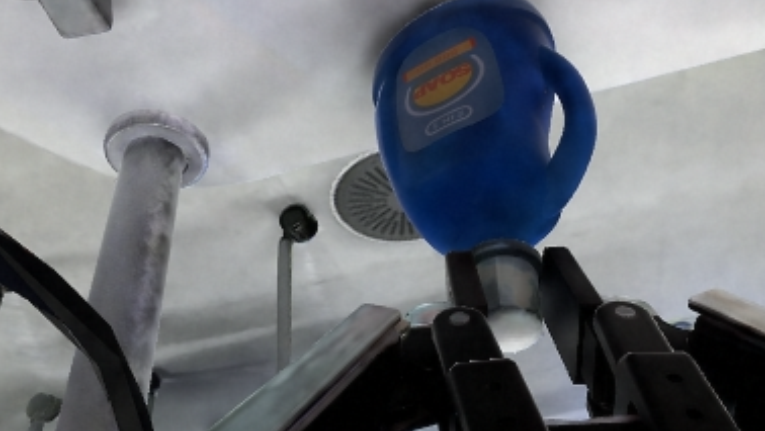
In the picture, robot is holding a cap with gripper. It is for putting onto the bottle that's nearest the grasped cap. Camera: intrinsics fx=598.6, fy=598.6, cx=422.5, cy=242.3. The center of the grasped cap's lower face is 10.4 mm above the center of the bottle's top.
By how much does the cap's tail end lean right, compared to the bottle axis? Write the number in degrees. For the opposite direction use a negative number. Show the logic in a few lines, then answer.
Leading end at x=500, y=269
20 mm back along its center line: x=506, y=320
If it were straight, that would be at x=513, y=328
The difference has a component of 5.0 px left
At about 3.63 px/mm, that's 5.0 / 3.63 = 1.4 mm
Its tail end leans asin(1.4 / 20) = 4° that way, so its leading end points right
Final answer: -4

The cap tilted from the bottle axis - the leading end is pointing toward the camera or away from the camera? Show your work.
If it were straight, the cap would be seen about 57° from end-on
It's seen about 45° from end-on
Its tail end leans 57 - 45 = 12° toward the camera, so its leading end points away from the camera
Final answer: Away

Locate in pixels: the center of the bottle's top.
x=494, y=243

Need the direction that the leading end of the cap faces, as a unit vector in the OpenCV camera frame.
[0.01, -0.67, 0.75]

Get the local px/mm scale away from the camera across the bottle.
1.9

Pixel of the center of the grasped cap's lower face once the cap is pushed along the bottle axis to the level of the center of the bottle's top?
x=494, y=242

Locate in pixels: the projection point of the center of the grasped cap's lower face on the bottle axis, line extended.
x=500, y=270
